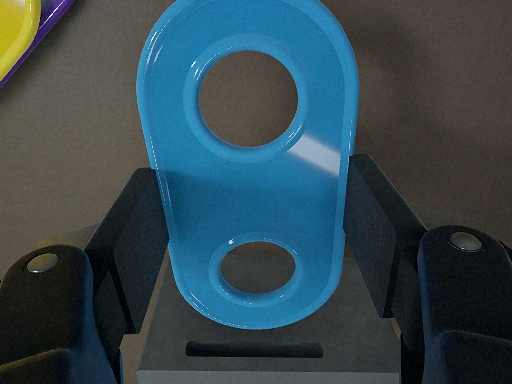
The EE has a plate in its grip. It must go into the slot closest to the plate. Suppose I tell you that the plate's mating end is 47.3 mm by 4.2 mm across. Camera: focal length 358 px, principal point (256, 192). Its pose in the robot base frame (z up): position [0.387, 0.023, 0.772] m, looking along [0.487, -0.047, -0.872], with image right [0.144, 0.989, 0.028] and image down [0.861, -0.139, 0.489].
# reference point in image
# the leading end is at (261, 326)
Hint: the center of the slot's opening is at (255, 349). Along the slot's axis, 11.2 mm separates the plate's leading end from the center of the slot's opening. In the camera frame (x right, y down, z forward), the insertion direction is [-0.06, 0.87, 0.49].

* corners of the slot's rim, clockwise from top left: (186, 340), (321, 342), (324, 358), (184, 356)
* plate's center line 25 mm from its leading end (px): (258, 271)
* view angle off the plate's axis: 39.5 degrees
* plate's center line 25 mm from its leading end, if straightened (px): (267, 270)
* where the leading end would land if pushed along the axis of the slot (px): (259, 347)
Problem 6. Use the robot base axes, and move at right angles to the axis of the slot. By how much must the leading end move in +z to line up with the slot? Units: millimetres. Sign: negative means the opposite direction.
0.8
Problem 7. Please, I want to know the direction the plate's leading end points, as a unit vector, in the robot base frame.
[1.00, -0.09, -0.01]
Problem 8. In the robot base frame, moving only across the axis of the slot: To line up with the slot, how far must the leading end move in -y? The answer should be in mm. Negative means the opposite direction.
1.6
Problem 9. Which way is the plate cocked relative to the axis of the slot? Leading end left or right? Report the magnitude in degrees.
6.2 degrees right
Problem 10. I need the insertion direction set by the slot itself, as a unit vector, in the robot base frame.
[0.98, -0.20, 0.00]
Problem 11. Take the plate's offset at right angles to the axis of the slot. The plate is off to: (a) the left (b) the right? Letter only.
b
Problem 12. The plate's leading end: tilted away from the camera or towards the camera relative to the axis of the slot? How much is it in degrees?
1.4 degrees away
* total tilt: 6.4 degrees
